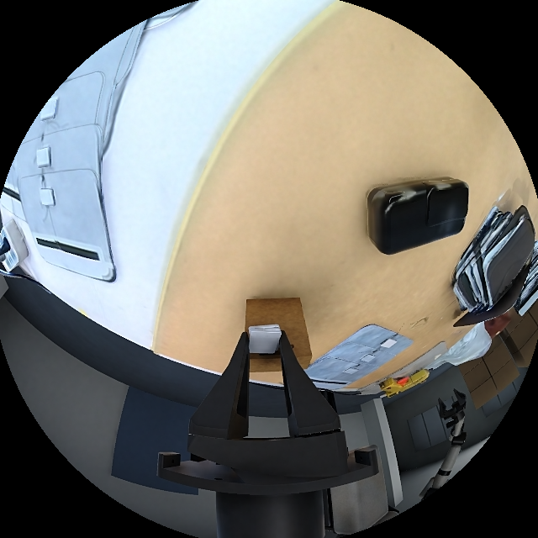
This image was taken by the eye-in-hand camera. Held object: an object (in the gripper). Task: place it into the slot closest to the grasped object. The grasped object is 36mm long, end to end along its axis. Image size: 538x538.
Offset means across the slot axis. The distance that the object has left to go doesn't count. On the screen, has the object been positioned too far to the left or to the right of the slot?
It has been positioned too far to the left.

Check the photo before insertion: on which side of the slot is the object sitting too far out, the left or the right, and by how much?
The left, 9.5 mm

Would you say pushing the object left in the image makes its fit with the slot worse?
Yes

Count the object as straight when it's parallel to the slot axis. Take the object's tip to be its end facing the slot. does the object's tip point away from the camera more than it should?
yes
